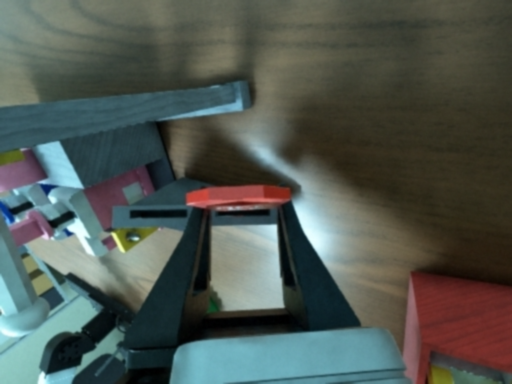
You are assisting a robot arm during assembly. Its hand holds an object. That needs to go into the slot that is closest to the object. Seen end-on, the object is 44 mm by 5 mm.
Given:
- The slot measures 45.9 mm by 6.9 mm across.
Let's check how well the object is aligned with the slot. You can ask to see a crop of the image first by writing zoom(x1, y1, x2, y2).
zoom(200, 150, 310, 260)
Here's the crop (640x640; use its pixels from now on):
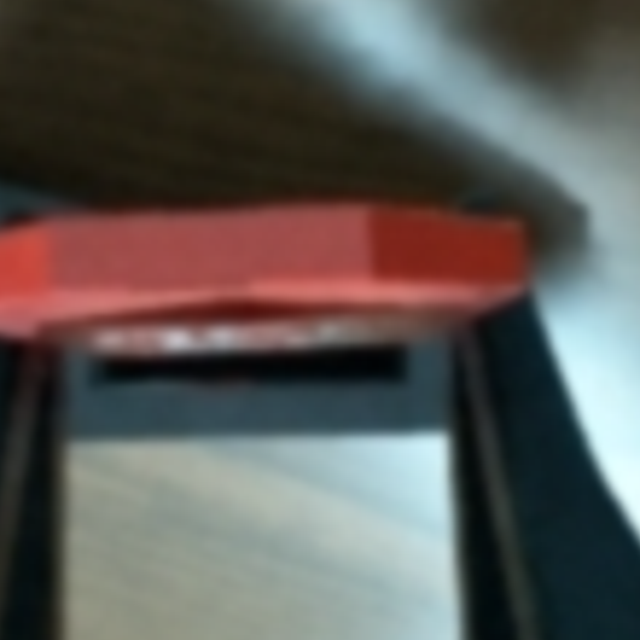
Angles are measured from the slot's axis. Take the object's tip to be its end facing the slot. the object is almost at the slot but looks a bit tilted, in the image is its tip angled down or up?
its tip is angled down.
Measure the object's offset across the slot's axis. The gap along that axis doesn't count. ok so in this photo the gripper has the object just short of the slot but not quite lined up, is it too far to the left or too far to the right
too far to the right
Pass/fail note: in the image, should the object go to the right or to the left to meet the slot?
To the left
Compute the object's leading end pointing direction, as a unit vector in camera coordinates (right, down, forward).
[-0.01, 0.12, 0.99]
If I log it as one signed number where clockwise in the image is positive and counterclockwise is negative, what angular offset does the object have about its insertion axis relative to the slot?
-1.7°
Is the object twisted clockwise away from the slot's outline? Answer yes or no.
No
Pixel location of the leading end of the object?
(267, 329)
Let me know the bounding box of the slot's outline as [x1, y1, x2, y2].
[86, 335, 409, 390]
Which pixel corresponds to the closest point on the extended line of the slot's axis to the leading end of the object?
(248, 363)
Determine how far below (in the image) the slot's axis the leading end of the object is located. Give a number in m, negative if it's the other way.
-0.0047
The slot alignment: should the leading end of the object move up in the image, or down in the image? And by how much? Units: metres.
0.0047 m down
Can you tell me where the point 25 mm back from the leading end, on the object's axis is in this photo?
(259, 318)
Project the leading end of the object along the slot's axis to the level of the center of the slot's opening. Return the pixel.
(267, 329)
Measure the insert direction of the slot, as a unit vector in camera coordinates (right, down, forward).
[-0.05, 0.07, 1.00]
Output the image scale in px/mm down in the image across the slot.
7.0
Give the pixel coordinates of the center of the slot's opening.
(248, 362)
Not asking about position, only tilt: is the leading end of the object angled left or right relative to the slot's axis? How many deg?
2.5 deg right
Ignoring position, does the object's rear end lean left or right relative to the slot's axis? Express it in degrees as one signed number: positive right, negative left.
-2.5
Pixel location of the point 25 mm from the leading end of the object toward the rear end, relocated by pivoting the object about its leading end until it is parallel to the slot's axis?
(269, 329)
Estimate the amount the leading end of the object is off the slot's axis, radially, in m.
0.0054
